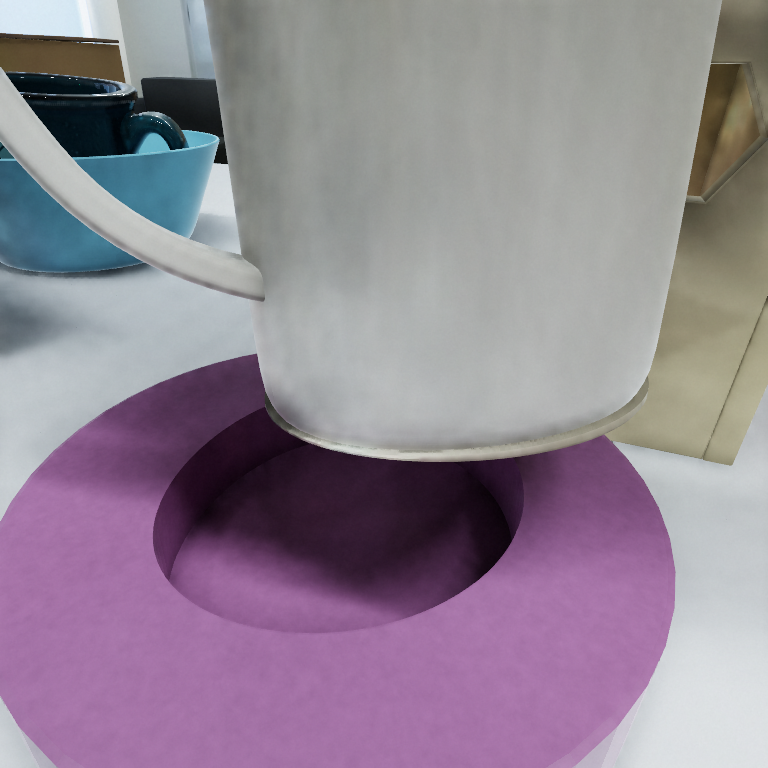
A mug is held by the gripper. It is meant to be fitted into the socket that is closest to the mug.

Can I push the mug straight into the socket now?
Not yet. Tilt the mug's tail end 3 degrees right and 10 degrees towards the camera, pivoting on its lower end. Shift the mug 23 mm left and 3 mm towards the camera. Then push it straight in.
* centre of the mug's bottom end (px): [447, 376]
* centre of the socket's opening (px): [341, 475]
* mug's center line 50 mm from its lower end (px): [451, 122]
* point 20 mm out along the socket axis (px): [340, 403]
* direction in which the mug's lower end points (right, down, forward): [0.02, 0.94, 0.33]
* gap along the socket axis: 26 mm
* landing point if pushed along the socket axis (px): [438, 472]
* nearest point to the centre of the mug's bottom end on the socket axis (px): [340, 378]
